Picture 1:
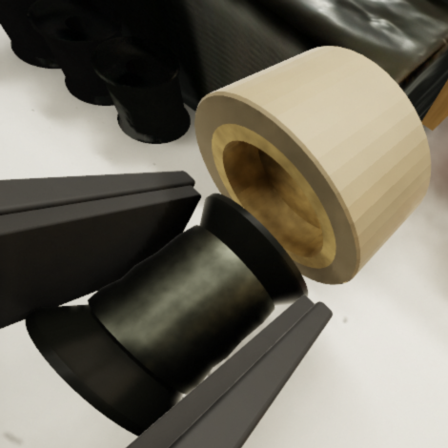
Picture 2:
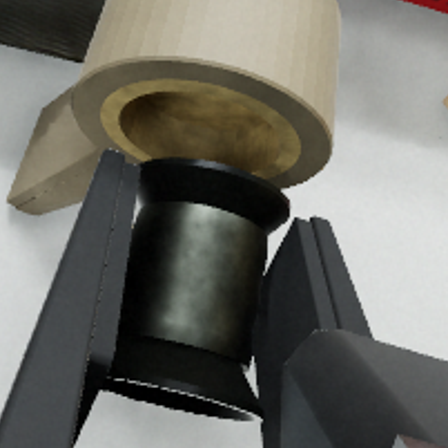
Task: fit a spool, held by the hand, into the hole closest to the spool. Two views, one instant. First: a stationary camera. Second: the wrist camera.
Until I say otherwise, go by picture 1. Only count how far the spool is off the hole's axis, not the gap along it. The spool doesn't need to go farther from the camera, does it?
No, it doesn't.
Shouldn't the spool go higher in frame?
Yes
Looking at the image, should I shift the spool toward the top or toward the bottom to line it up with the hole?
Shift it toward the top of the image.
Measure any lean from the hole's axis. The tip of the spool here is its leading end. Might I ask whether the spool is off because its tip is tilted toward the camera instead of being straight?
Yes
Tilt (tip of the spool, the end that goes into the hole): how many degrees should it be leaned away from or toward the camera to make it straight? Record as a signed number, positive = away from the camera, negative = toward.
3°
